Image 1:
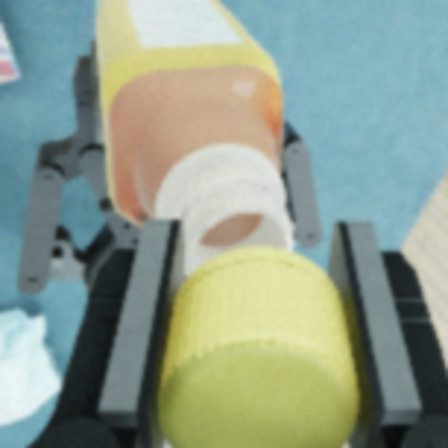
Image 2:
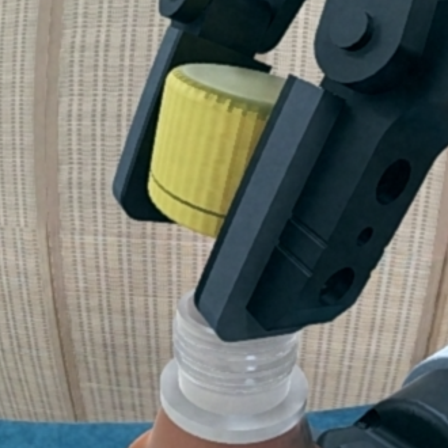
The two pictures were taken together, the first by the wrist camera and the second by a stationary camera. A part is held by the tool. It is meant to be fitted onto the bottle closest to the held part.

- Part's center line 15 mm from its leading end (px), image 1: (258, 383)
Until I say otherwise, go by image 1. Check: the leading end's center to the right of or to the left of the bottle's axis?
Left
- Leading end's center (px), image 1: (257, 314)
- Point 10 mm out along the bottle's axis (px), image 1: (253, 283)
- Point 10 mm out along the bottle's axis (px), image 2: (240, 261)
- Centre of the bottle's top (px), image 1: (241, 254)
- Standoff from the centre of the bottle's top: 23.3 mm
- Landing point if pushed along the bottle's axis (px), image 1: (229, 240)
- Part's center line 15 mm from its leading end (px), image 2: (253, 120)
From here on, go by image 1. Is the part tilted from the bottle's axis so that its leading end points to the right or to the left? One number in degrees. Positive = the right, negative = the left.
14
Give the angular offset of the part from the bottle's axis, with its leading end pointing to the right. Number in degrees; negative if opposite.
14
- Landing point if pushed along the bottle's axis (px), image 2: (228, 317)
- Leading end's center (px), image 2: (234, 200)
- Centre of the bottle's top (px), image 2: (237, 306)
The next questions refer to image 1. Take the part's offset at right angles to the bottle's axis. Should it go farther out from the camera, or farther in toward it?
Farther out from the camera, 5.0 mm.
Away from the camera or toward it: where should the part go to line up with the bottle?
Away from it
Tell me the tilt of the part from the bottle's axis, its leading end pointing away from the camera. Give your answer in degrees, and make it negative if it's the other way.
5
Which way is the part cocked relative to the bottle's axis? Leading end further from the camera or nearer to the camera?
Further
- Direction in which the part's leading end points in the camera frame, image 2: [-0.26, 0.84, 0.47]
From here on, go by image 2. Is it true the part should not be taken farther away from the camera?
No
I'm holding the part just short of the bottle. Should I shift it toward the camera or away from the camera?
I should shift it away from the camera.
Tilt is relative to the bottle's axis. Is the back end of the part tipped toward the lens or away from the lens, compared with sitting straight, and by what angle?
Toward the lens, 12°
